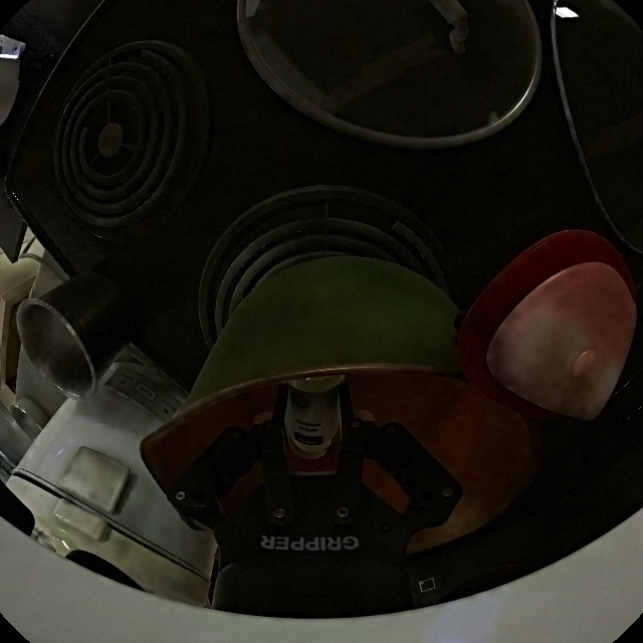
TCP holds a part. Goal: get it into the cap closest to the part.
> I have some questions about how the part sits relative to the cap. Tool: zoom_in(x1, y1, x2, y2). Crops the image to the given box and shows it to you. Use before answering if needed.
zoom_in(210, 320, 390, 500)
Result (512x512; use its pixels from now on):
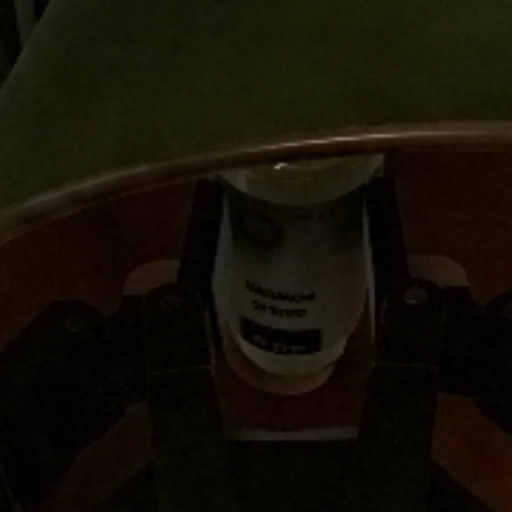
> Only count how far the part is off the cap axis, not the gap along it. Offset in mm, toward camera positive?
5 mm
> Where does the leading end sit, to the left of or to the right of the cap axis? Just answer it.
right
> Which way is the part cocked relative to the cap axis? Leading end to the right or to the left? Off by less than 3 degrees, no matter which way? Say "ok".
right
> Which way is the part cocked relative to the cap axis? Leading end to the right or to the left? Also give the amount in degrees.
8.0 degrees right
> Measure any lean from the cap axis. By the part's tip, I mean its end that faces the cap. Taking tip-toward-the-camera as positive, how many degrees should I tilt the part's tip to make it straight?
11.2 degrees
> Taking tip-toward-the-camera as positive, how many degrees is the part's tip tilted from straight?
-11.2 degrees
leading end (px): (292, 327)
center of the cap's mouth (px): (286, 326)
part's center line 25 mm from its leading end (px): (293, 286)
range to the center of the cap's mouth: 28.8 cm
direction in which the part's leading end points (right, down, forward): [-0.03, 0.78, 0.62]
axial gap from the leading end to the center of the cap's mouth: 7 mm
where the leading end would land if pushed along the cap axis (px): (288, 339)
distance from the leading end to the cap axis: 5 mm
